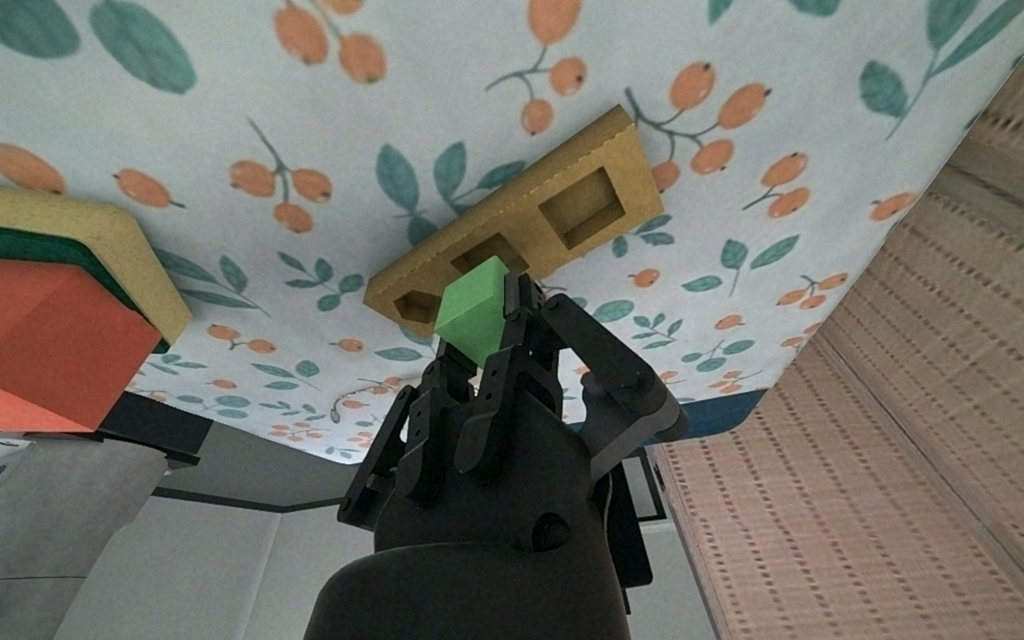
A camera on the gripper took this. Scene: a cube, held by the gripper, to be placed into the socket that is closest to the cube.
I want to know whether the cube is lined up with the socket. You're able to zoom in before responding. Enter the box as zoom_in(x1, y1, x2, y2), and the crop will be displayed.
zoom_in(390, 170, 620, 400)
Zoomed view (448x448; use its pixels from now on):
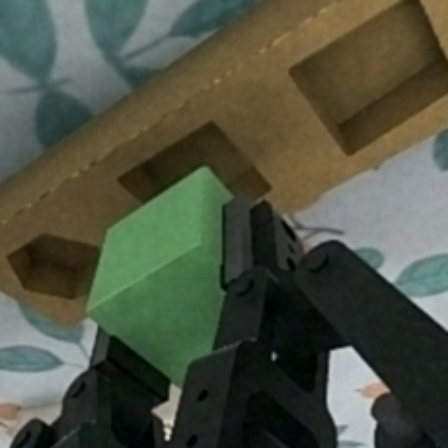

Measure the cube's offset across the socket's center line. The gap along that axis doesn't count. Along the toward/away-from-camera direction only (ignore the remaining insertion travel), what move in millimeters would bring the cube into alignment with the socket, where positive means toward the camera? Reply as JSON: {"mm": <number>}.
{"mm": -2.8}

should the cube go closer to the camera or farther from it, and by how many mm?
farther from the camera, 2.8 mm

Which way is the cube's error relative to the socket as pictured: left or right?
Left

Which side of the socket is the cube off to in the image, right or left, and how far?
Left, 2.1 mm

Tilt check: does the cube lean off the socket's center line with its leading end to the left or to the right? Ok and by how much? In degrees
4.0 degrees right

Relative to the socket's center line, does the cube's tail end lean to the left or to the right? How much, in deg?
4.0 degrees left

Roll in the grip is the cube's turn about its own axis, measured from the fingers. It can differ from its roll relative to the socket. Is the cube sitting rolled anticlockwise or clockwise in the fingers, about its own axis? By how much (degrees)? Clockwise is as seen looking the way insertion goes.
1.7 degrees clockwise

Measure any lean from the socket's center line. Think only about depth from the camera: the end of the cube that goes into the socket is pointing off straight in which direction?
Away from the camera

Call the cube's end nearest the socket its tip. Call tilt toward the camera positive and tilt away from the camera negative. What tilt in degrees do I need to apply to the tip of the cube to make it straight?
+11.7°
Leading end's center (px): (194, 240)
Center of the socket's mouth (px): (198, 187)
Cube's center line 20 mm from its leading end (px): (191, 282)
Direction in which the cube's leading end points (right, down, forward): [-0.01, -0.64, 0.77]
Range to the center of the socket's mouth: 21.1 cm
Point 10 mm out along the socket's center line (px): (199, 208)

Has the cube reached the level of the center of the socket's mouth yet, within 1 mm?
No
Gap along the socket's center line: 26.4 mm
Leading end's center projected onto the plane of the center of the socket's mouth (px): (191, 181)
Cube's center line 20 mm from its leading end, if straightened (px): (196, 292)
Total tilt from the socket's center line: 12.4 degrees
